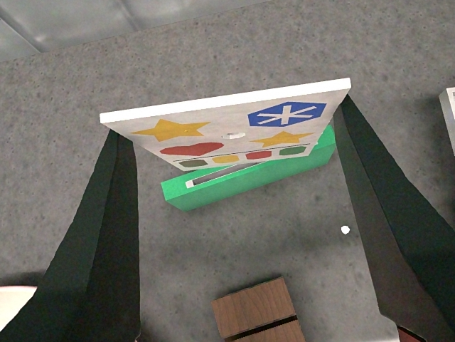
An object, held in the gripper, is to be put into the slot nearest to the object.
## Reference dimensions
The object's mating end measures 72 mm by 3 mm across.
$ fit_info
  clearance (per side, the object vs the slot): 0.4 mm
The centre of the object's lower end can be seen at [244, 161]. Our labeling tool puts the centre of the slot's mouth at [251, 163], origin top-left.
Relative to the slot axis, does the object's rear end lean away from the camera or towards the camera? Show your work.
If it were straight, the object would be seen about 17° from end-on
It's seen about 10° from end-on
Its rear end leans 17 - 10 = 7° towards the camera, so its bottom points away from the camera
Answer: towards

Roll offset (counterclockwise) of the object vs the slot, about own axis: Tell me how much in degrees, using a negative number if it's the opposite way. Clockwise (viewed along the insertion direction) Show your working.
Across its bottom, its midline runs from [183, 168] to [307, 153]
Matched to the slot, that would run from [186, 181] to [304, 140]
So it's rolled about 12° clockwise
Answer: -12
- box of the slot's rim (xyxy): [192, 140, 311, 185]
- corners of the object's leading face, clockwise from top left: [183, 166], [307, 150], [308, 155], [183, 171]
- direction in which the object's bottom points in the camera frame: [0.11, 0.14, 0.98]
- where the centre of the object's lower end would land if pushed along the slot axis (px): [245, 164]
